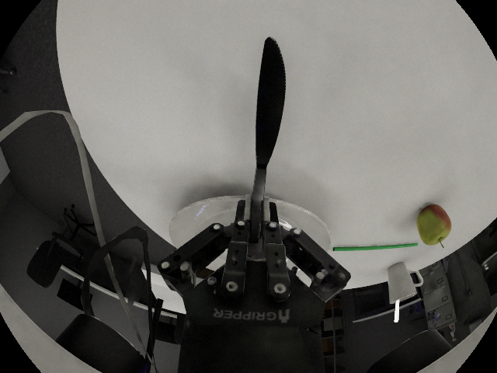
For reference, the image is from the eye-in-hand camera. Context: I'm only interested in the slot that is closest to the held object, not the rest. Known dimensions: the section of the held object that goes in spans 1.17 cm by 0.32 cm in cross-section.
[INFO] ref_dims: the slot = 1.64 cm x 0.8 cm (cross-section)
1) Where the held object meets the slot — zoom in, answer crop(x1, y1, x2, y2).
crop(190, 180, 290, 280)
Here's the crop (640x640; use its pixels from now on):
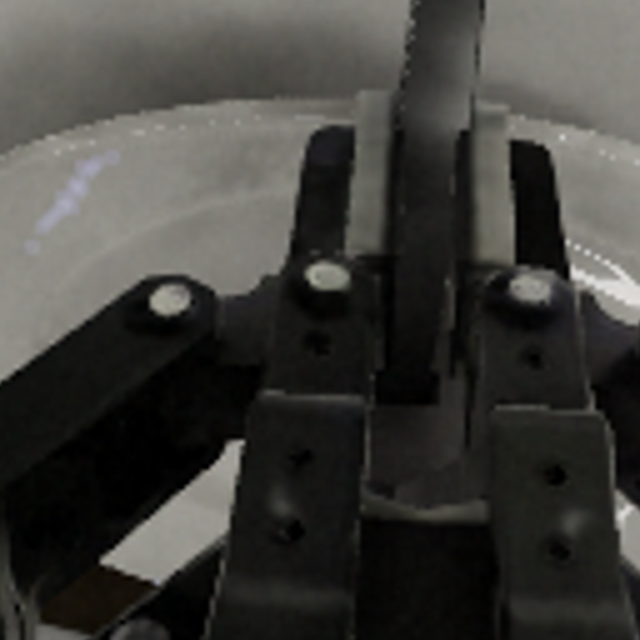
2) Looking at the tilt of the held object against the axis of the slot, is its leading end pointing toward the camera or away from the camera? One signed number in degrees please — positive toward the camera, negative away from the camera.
0
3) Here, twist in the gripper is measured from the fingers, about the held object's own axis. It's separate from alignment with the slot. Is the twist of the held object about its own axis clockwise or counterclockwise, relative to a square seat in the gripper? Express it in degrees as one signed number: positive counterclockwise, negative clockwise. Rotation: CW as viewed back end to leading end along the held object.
2
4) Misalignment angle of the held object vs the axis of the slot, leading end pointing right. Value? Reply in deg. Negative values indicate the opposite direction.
1
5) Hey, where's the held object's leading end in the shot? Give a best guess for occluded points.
x=397, y=384
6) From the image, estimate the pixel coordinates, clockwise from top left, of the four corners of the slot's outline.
x=354, y=366, x=439, y=370, x=440, y=407, x=352, y=402
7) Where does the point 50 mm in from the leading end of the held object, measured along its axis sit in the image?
x=418, y=225
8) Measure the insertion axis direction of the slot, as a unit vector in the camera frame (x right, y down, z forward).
[-0.07, 0.71, 0.70]
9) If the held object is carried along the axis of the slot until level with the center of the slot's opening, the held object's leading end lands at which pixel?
x=396, y=389
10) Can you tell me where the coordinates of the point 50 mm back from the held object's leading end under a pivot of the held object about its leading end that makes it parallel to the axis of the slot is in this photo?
x=423, y=227
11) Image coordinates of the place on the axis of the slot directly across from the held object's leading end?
x=397, y=381
